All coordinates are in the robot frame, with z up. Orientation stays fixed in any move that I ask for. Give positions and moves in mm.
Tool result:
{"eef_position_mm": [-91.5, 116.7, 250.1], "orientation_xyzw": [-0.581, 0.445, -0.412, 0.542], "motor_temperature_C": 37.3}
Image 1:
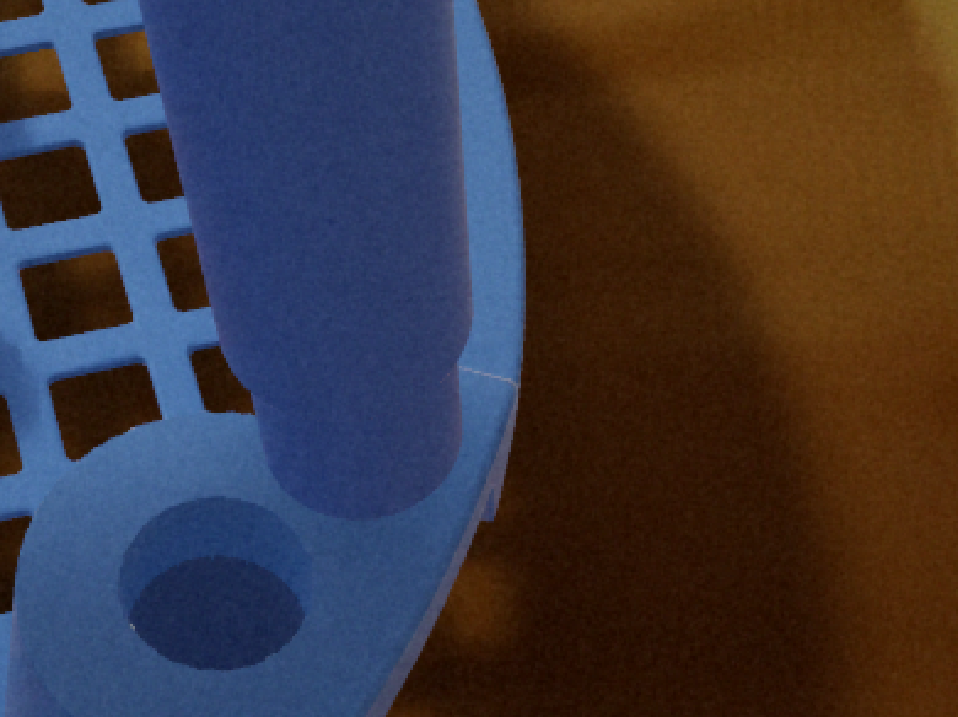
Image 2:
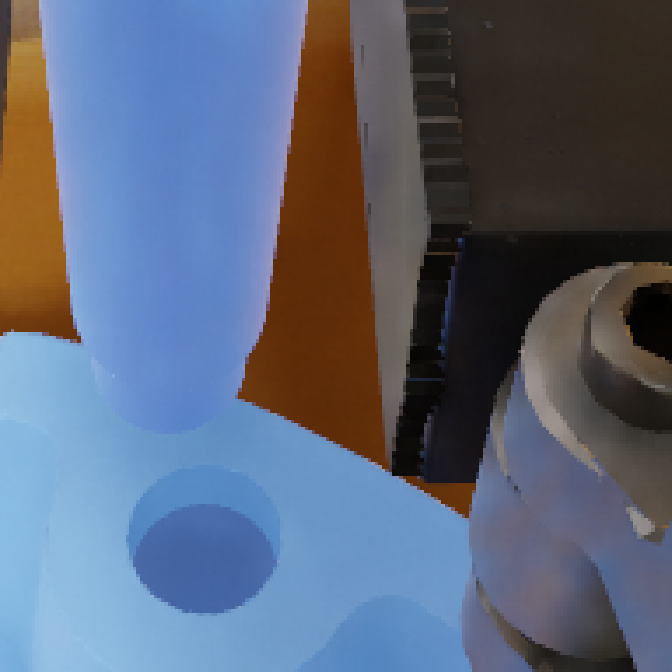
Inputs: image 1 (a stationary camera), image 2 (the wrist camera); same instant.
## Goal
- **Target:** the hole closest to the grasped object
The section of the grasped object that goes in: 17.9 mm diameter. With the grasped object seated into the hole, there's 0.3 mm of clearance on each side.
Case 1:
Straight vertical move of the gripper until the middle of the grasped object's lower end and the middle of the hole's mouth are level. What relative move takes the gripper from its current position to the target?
[0.0, 0.0, -21.5]

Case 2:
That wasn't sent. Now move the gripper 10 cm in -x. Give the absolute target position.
[-191.5, 116.7, 250.1]
